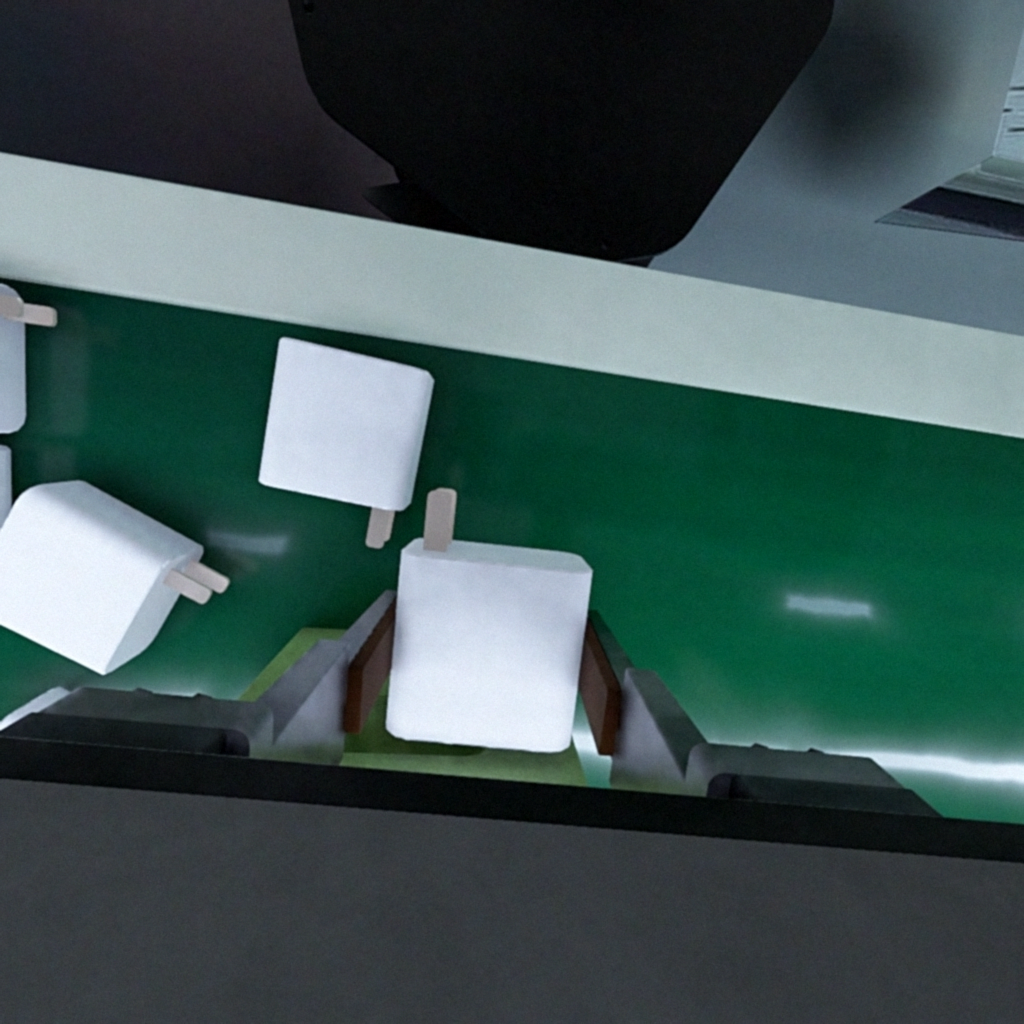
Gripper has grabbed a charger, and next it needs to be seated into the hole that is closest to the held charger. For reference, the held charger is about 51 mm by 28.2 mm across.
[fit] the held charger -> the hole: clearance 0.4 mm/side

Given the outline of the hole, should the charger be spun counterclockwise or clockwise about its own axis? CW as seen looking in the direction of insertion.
counterclockwise
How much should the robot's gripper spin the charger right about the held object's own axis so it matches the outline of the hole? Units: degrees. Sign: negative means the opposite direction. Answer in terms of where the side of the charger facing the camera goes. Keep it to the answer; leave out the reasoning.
3
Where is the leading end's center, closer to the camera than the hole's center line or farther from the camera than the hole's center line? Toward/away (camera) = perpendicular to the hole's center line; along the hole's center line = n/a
closer
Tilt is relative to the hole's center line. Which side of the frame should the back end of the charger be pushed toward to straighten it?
Left
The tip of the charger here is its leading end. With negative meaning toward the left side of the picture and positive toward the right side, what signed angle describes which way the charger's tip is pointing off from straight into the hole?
-2°
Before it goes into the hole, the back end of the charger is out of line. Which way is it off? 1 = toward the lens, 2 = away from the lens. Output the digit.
2
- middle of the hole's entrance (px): (401, 722)
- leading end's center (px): (479, 720)
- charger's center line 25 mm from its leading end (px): (488, 637)
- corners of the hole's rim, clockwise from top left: (326, 692), (488, 699), (490, 757), (291, 750)
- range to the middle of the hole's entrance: 15.8 cm
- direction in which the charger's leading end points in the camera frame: [-0.11, 0.99, 0.09]
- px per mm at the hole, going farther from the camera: 2.0
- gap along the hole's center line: 0.30 cm
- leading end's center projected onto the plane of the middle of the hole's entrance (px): (479, 729)
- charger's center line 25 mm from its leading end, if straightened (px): (486, 638)
